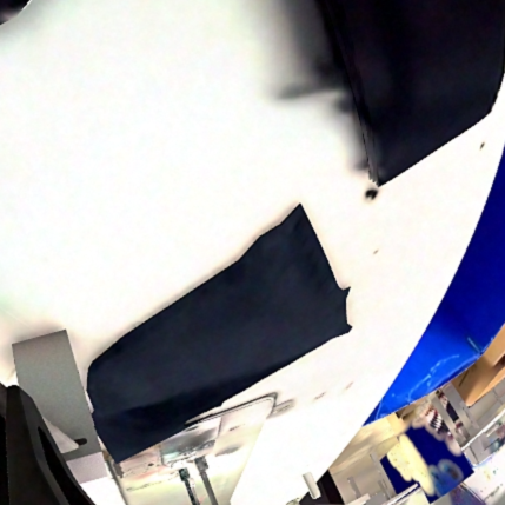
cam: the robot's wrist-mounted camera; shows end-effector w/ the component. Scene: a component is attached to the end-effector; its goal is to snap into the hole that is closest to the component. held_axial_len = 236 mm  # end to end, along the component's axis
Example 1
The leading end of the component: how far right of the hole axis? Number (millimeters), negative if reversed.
-4.2

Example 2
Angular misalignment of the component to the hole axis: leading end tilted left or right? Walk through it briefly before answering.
Leading end at x=69, y=449
10 mm back along its center line: x=62, y=444
If it were straight, that would be at x=65, y=440
The difference has a component of 4.4 px left
At about 2.09 px/mm, that's 4.4 / 2.09 = 2.1 mm
Its tail end leans asin(2.1 / 10) = 12° that way, so its leading end points right
So: right

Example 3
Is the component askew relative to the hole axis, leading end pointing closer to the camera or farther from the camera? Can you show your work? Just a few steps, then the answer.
Leading end at x=69, y=449
10 mm back along its center line: x=62, y=444
If it were straight, that would be at x=65, y=440
The difference has a component of 2.5 px closer to the camera
At about 1.84 px/mm, that's 2.5 / 1.84 = 1.4 mm
Its tail end leans asin(1.4 / 10) = 8° that way, so its leading end points farther from the camera
So: farther

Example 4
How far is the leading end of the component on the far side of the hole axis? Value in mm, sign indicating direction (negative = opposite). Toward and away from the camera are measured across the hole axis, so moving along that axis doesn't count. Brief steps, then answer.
Leading end at x=69, y=449, hole at x=75, y=443
Gap along the axis ≈ 12.0 mm
Pushed straight in, it lands at x=72, y=459
Its miss has a component of 14.0 px closer to the camera
Scale that way ≈ 1.68 px/mm
Offset = 14.0 / 1.68 = 8.3 mm
So: -8.3
